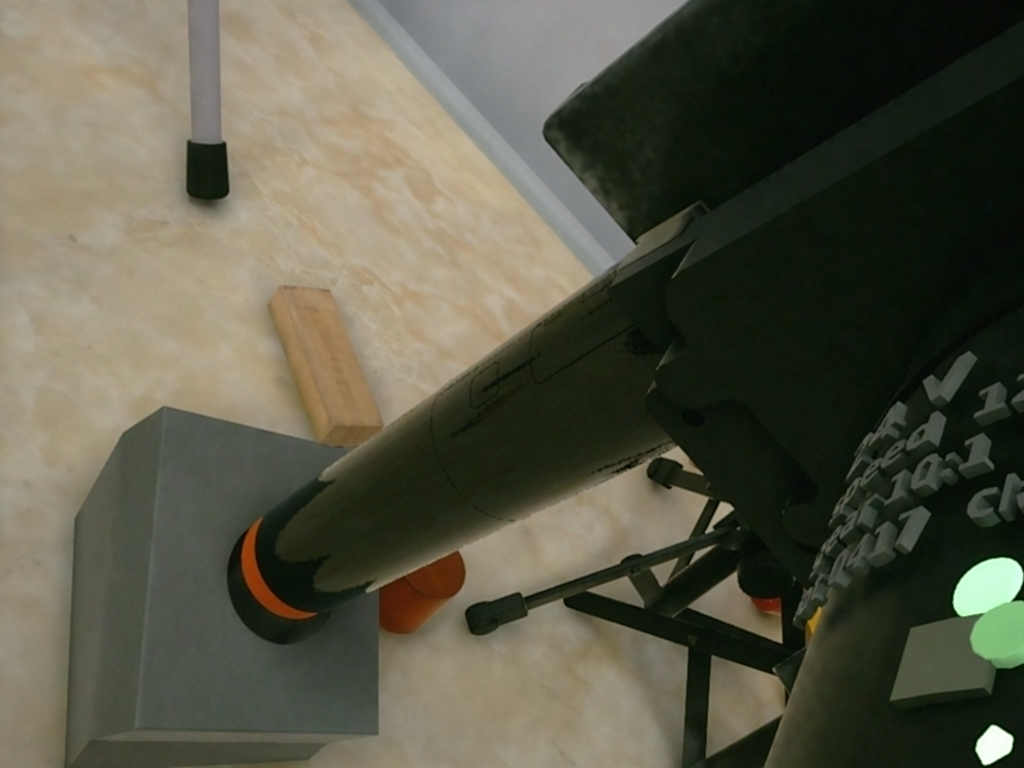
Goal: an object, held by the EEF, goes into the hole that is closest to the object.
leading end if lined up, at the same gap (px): (307, 571)
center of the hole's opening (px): (284, 579)
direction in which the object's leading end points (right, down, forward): [-0.64, 0.41, 0.65]
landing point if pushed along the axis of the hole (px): (267, 573)
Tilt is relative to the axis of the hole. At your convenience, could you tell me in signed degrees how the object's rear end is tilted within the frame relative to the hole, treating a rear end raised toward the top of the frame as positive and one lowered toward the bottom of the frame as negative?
+5.9°
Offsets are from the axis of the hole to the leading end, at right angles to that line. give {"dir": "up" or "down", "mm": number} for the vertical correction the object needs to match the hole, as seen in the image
{"dir": "down", "mm": 3.4}
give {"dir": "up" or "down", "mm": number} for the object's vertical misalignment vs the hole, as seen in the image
{"dir": "up", "mm": 3.4}
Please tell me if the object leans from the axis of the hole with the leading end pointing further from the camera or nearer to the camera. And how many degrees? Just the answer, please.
0.7 degrees further
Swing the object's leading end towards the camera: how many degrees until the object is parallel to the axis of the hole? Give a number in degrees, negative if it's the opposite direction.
+0.7
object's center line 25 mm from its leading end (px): (337, 537)
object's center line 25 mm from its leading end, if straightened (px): (341, 545)
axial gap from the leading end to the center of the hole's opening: 12.1 mm
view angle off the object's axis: 34.2 degrees
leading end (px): (290, 564)
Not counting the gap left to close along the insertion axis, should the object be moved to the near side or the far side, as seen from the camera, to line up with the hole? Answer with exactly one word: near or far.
far
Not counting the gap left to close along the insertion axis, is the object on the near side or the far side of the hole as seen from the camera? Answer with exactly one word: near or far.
near
